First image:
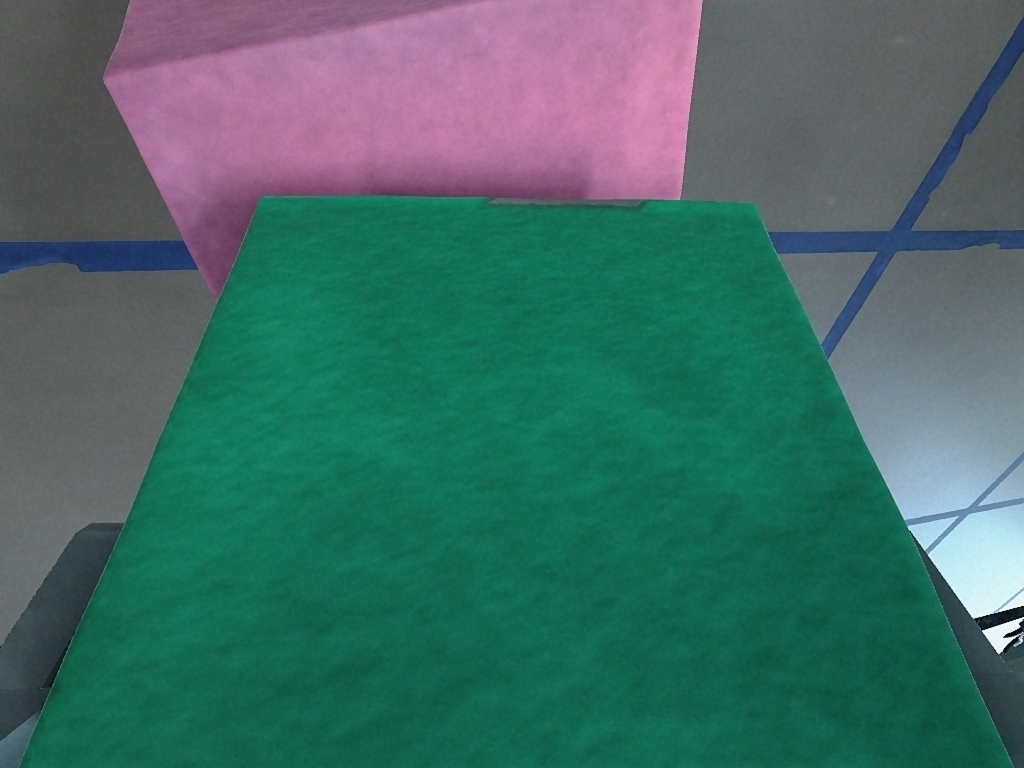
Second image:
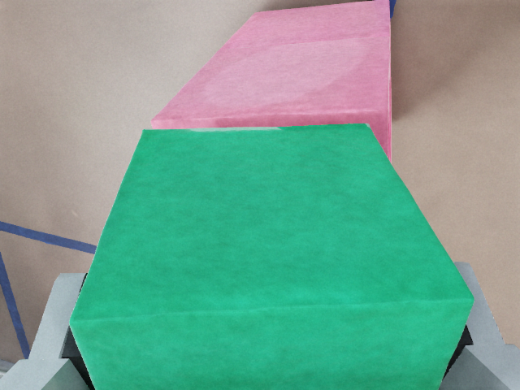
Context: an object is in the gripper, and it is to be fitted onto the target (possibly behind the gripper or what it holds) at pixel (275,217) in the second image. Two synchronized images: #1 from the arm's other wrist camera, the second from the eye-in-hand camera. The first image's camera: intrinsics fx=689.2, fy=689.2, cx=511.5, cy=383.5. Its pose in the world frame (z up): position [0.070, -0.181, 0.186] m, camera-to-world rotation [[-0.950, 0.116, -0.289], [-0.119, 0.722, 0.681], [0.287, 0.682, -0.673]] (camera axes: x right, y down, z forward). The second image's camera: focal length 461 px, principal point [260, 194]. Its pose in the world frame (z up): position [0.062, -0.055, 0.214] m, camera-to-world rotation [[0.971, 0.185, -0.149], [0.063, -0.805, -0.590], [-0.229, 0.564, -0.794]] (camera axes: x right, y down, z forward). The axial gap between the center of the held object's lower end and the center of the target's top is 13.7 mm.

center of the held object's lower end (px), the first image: [505, 391]
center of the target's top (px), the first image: [465, 271]
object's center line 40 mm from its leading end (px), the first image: [526, 764]
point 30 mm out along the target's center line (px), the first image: [543, 454]
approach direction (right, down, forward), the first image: [-0.29, -0.68, 0.67]
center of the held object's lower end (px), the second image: [257, 225]
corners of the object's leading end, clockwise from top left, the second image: [140, 128], [370, 123], [347, 300], [171, 304]
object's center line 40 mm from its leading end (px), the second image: [259, 376]
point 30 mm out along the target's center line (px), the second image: [247, 301]
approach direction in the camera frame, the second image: [0.23, -0.56, 0.79]
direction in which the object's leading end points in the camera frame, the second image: [-0.01, -0.56, 0.83]
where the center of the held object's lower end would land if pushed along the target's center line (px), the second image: [270, 192]
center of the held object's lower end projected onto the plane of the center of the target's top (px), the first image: [476, 319]
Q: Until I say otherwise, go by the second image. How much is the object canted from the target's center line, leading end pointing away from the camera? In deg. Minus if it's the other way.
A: 5.0
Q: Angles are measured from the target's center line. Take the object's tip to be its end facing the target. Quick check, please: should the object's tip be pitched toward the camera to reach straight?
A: Yes
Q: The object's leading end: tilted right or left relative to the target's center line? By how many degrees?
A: left, 13.1°
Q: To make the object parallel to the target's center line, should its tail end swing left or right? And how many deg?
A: left, 13.1°
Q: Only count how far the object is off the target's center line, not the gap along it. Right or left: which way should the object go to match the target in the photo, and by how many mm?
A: Right, 3 mm
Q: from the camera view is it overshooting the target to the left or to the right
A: to the left
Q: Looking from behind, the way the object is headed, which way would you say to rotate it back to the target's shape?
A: Counterclockwise.
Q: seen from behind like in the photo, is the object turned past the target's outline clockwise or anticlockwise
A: clockwise
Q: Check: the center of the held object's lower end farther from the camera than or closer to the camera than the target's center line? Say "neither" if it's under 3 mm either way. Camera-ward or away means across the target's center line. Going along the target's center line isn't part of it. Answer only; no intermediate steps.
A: closer
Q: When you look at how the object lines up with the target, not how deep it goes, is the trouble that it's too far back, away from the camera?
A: No
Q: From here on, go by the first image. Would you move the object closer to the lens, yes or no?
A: Yes
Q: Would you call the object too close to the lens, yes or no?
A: No
